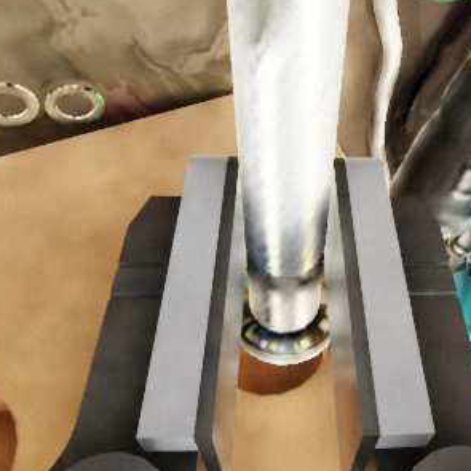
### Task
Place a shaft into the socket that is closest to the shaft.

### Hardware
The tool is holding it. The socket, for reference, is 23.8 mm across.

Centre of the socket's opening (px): (268, 331)
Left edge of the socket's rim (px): (206, 334)
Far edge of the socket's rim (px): (266, 274)
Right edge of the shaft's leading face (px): (338, 311)
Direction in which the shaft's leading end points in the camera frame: [-0.04, 0.70, 0.71]
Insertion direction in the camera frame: [-0.04, 0.59, 0.81]
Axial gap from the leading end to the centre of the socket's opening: 10 mm
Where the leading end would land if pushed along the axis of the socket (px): (284, 333)
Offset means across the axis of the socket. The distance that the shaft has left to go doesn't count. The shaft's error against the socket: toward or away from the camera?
Toward
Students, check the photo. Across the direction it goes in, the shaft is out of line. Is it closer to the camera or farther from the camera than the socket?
Closer
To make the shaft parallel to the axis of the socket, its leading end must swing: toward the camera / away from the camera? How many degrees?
Away, 8 deg
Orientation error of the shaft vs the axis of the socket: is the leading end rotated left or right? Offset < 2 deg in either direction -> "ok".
ok
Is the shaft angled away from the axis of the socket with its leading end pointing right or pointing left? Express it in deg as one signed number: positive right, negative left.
-1
